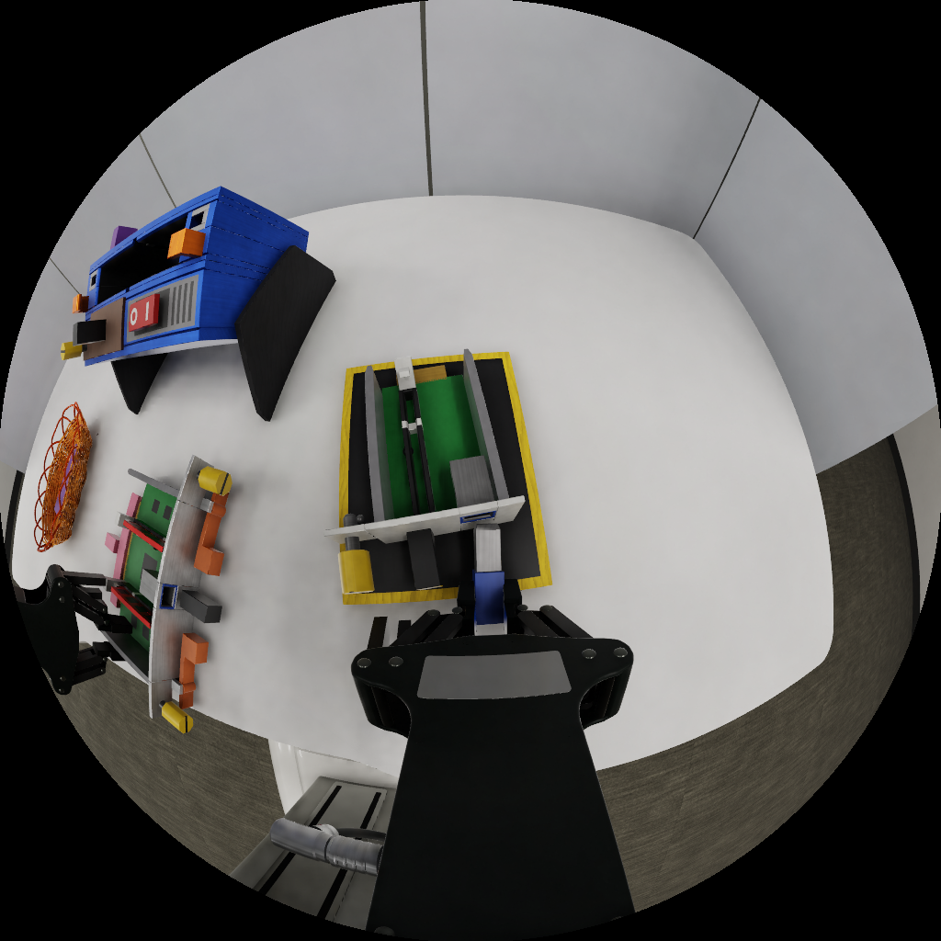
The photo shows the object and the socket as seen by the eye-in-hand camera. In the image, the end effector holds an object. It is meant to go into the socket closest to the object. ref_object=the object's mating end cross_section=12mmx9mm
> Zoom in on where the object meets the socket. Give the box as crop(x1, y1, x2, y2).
crop(430, 460, 570, 600)
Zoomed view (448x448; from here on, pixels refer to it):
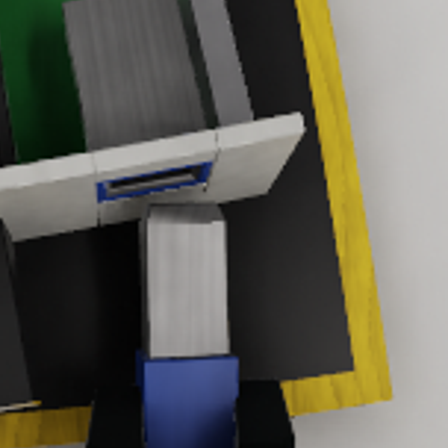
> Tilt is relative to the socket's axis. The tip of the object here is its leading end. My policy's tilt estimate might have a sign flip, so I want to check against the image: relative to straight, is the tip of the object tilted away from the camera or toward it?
The tip is tilted toward the camera.
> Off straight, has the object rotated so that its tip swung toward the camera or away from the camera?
Toward the camera
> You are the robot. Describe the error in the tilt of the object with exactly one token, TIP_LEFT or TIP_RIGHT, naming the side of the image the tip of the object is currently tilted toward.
TIP_RIGHT
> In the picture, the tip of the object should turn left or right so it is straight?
left
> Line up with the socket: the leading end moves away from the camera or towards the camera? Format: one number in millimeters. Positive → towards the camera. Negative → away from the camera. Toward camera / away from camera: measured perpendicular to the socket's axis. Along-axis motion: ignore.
+6.1
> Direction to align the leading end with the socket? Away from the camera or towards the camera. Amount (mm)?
Towards, 6.1 mm
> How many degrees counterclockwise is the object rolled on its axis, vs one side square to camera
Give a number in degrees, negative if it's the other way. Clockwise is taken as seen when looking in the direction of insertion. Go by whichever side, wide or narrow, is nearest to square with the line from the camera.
-8
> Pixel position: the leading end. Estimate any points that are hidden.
(180, 202)
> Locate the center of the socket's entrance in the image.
(153, 182)
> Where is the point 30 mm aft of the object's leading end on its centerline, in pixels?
(186, 397)
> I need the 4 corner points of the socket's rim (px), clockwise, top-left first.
(108, 183), (201, 165), (196, 182), (108, 199)
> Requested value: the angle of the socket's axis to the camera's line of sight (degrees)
77°
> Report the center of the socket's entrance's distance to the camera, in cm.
15.3 cm
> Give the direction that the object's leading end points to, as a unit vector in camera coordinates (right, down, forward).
[-0.03, -0.99, 0.15]
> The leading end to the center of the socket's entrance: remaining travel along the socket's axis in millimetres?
2.5 mm
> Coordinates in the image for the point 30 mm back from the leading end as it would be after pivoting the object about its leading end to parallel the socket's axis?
(222, 397)
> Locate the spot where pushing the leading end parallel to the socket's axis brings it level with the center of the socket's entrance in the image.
(177, 186)
